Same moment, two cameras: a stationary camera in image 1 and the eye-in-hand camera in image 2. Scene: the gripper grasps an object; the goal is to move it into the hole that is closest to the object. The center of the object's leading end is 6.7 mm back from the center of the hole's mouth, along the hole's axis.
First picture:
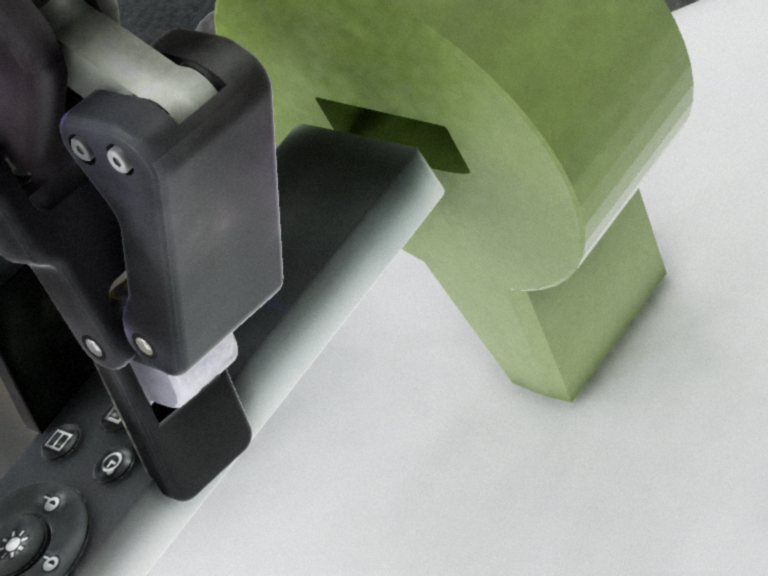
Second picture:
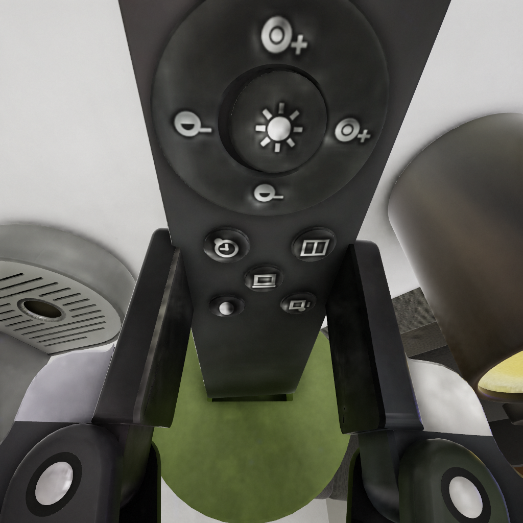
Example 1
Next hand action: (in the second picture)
Roll the object 3.2° clockwise, as seen from its tail end. Then push it straight in.

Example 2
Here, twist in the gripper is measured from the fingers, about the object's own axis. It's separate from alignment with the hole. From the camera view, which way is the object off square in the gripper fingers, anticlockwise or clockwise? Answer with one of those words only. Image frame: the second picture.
anticlockwise

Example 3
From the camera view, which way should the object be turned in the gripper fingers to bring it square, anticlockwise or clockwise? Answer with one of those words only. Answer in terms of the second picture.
clockwise
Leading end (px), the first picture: (373,157)
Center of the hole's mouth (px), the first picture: (392,137)
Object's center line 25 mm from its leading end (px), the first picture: (304,242)
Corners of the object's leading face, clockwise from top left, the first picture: (297,121), (420,145), (452,195), (329,167)
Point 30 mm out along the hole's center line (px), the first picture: (310,236)
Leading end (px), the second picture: (251,379)
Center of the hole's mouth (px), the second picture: (250,383)
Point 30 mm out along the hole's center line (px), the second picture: (252,355)
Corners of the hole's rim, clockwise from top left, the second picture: (210,367), (290,367), (293,401), (206,401)
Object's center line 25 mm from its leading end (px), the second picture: (253,353)
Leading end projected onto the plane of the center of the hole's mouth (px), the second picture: (250,384)
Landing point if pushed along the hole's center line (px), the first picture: (391,135)

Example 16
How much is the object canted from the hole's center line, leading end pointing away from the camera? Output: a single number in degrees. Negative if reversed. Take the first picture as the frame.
-1.2
